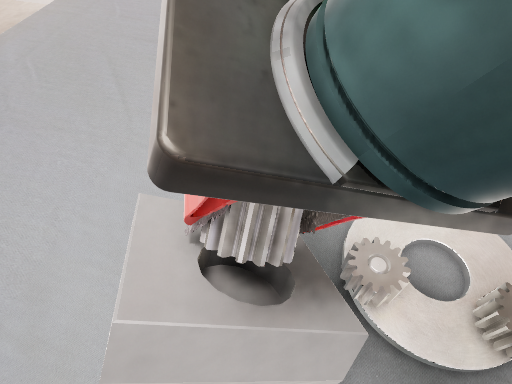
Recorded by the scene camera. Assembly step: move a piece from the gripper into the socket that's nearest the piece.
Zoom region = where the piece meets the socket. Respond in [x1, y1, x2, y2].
[150, 150, 330, 330]
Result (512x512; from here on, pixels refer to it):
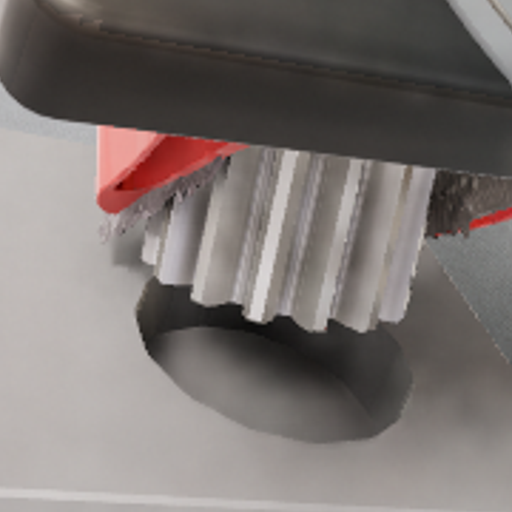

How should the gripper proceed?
Swing the piece's tail end 8 degrees to the right and 11 degrees toward the viewer, pivoting on its leading end. Move the piece 3.7 mm to the right and 1.5 mm toward the viewer. Then slide it straight in.
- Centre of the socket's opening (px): (277, 338)
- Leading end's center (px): (275, 277)
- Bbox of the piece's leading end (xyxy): [142, 232, 406, 333]
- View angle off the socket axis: 58 degrees
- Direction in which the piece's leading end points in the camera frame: [-0.21, 0.97, 0.14]
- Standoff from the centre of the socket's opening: 9.3 mm
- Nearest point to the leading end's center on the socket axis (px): (295, 290)
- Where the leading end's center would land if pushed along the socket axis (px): (257, 325)
